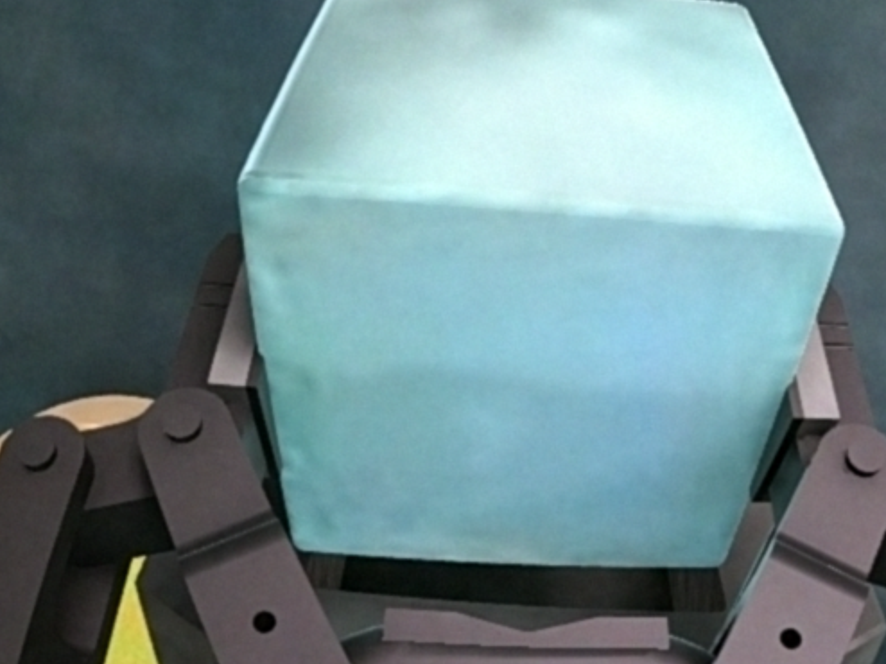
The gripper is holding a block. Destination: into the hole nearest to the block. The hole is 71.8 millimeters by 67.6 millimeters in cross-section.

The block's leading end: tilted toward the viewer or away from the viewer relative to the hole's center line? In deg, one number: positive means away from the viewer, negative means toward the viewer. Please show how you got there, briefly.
If it were straight, the block would be seen about 54° from end-on
It's seen about 43° from end-on
Its tail end leans 54 - 43 = 11° toward the viewer, so its leading end points away from the viewer
So: 11
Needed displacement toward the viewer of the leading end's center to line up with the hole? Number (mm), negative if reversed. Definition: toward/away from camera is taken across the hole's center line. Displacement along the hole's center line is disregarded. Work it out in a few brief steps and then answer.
Leading end at (511, 416), hole at (518, 476)
Gap along the axis ≈ 13.8 mm
Pushed straight in, it lands at (506, 473)
Its miss has a component of 2.1 px away from the viewer
Scale that way ≈ 3.28 px/mm
Offset = 2.1 / 3.28 = 0.6 mm
So: 0.6
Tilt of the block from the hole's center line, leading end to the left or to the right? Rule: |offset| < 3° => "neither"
neither
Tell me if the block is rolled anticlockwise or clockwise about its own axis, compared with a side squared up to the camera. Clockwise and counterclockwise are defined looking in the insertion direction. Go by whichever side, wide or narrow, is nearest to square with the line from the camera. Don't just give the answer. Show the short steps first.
Across its leading end, its midline runs from (321, 404) to (698, 424)
Square to the camera, that would run from (323, 396) to (699, 431)
So it's rolled about 3° anticlockwise
So: Anticlockwise
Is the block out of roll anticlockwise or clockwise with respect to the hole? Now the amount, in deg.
Anticlockwise, 1°
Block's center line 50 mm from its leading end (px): (532, 191)
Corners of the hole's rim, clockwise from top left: (360, 365), (678, 390), (728, 612), (302, 586)
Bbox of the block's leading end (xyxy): [293, 288, 723, 570]
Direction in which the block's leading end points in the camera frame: [-0.15, 0.78, 0.61]
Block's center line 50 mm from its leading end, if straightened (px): (537, 163)
